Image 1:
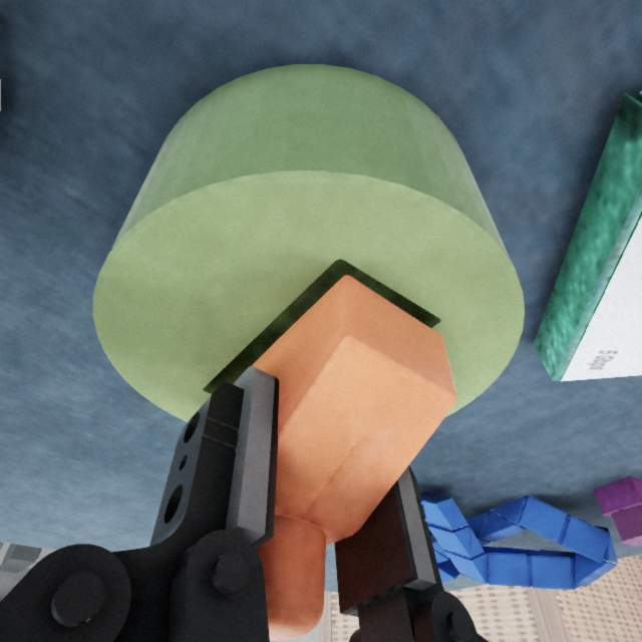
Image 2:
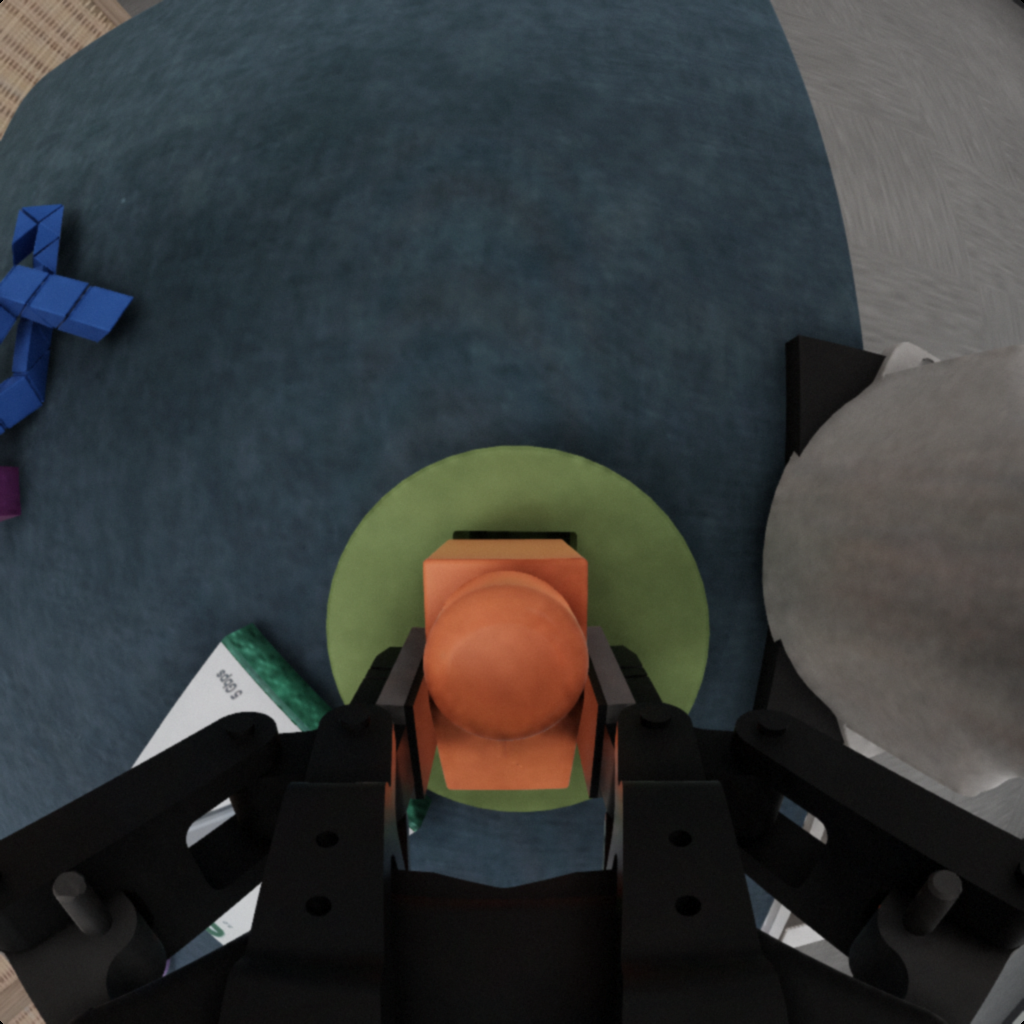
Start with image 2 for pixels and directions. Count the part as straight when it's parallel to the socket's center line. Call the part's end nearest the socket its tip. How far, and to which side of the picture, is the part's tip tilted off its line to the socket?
3° to the left

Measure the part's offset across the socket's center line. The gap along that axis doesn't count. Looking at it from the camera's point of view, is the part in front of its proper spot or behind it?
behind

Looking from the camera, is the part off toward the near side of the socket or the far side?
Far side

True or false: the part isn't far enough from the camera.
False

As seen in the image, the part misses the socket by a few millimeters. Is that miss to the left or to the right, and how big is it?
To the left, 1.5 mm
